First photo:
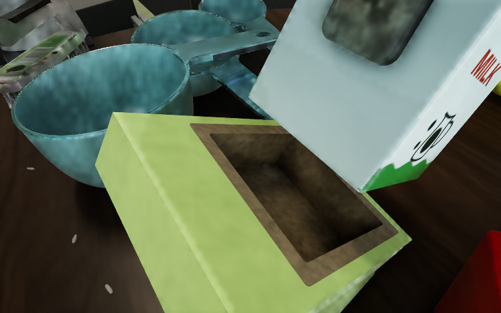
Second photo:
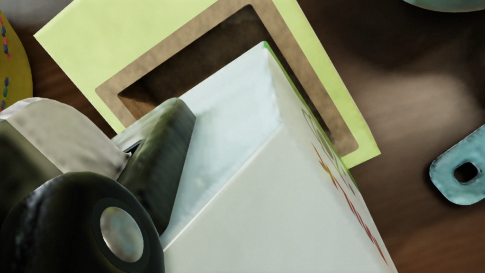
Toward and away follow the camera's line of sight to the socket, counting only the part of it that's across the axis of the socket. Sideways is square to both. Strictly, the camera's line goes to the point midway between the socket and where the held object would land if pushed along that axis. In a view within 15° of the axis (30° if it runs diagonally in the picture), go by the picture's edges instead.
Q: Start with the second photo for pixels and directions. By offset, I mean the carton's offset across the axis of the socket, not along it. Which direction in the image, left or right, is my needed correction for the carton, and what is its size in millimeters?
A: Left, 7.0 mm
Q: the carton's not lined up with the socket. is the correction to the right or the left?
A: to the left
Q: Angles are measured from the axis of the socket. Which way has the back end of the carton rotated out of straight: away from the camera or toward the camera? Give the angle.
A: Toward the camera, 3.5°
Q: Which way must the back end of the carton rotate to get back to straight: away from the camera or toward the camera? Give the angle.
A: Away from the camera, 3.5°
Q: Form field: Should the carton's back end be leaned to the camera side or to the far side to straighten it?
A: The back end should be leaned 3.5° to the far side.
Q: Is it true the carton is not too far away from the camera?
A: No
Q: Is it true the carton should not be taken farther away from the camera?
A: Yes
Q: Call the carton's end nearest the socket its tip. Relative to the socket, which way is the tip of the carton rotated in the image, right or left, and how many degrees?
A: Left, 5.1 degrees
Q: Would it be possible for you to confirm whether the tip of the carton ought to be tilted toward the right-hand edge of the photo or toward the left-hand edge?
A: It ought to be tilted toward the right-hand edge.
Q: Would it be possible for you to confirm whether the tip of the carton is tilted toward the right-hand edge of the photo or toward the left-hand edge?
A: It is tilted toward the left-hand edge.
